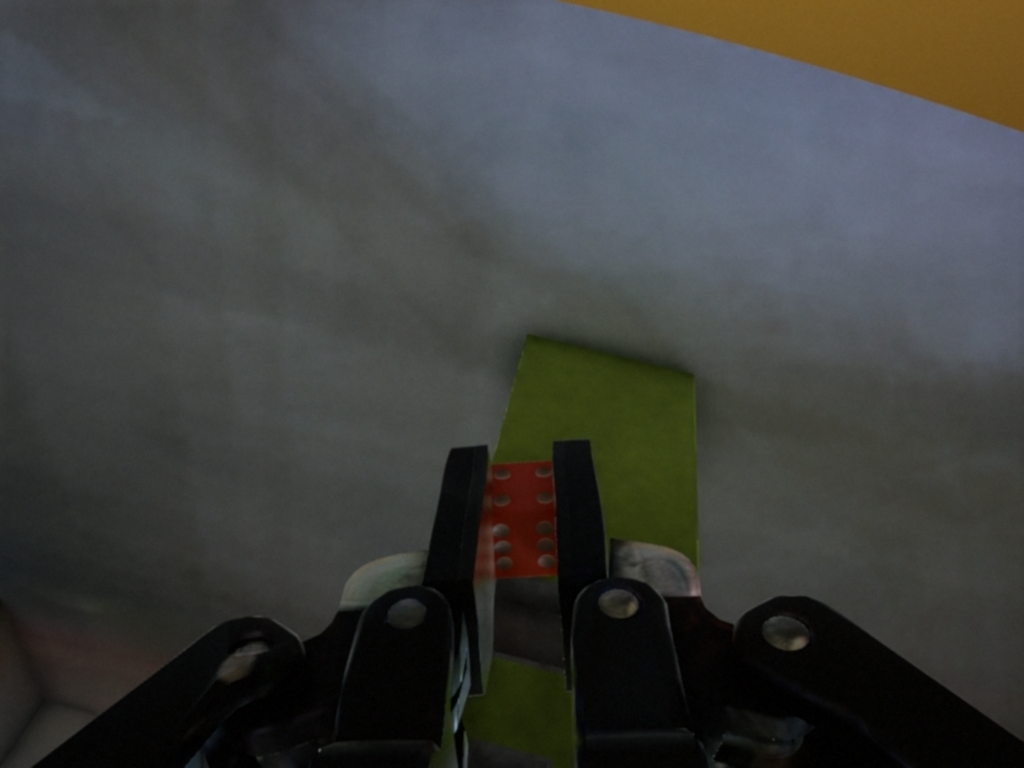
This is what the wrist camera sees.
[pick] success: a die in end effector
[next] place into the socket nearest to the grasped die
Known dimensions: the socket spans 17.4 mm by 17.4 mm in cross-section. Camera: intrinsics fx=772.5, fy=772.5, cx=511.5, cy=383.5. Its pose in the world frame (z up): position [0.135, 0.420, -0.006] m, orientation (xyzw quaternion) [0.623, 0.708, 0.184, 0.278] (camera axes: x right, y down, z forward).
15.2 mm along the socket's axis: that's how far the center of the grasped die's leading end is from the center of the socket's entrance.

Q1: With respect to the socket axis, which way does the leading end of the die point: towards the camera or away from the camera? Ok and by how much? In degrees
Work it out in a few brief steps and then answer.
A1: Leading end at (526, 549)
10 mm back along its center line: (522, 506)
If it were straight, that would be at (536, 513)
The difference has a component of 4.3 px away from the camera
At about 4.27 px/mm, that's 4.3 / 4.27 = 1.0 mm
Its back end leans asin(1.0 / 10) = 6° that way, so its leading end points towards the camera
=> towards, 6°

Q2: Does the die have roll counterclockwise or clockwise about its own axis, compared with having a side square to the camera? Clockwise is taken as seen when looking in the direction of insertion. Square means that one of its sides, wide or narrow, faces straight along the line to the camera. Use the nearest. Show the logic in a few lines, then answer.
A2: Across its leading end, its midline runs from (486, 552) to (566, 547)
Square to the camera, that would run from (486, 553) to (566, 546)
So it's rolled about 2° clockwise
=> clockwise

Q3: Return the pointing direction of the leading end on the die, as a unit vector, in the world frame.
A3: [0.98, 0.16, 0.13]

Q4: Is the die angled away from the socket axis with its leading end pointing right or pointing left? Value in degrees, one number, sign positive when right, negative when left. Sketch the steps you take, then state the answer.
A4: Leading end at (526, 549)
10 mm back along its center line: (522, 506)
If it were straight, that would be at (536, 513)
The difference has a component of 15.6 px left
At about 5.73 px/mm, that's 15.6 / 5.73 = 2.7 mm
Its back end leans asin(2.7 / 10) = 16° that way, so its leading end points right
=> 16

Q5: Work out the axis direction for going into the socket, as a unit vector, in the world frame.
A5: [1.00, -0.10, 0.00]

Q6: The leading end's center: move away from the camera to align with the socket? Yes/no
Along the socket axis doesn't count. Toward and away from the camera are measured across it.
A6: no

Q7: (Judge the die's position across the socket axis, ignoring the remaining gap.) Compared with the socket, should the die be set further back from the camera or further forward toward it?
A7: Further forward

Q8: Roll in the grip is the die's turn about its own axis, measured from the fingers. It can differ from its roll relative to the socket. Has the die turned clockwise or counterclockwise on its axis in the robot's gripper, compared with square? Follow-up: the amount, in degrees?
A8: counterclockwise, 1°

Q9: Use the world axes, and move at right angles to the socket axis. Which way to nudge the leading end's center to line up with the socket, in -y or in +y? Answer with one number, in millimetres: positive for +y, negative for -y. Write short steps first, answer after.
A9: Move right ≈ 5.1 mm, along [0.10, 0.99, 0.10]
Move away from the camera ≈ -2.9 mm, along [0.01, 0.10, -1.00]
y: 5.1 × 0.99 + -2.9 × 0.1 = 4.8 mm
=> 4.8

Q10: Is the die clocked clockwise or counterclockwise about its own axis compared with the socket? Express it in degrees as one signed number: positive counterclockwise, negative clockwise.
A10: 9

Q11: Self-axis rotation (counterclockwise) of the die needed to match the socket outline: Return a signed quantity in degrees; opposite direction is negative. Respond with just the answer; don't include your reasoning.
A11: -9
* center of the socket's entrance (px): (534, 619)
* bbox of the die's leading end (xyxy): [485, 521, 569, 581]
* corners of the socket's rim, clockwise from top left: (498, 572), (582, 593), (573, 671), (480, 647)
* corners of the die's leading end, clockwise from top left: (487, 525), (564, 521), (569, 576), (485, 581)
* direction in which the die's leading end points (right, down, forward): [0.07, 0.86, 0.50]
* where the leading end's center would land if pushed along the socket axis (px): (512, 598)
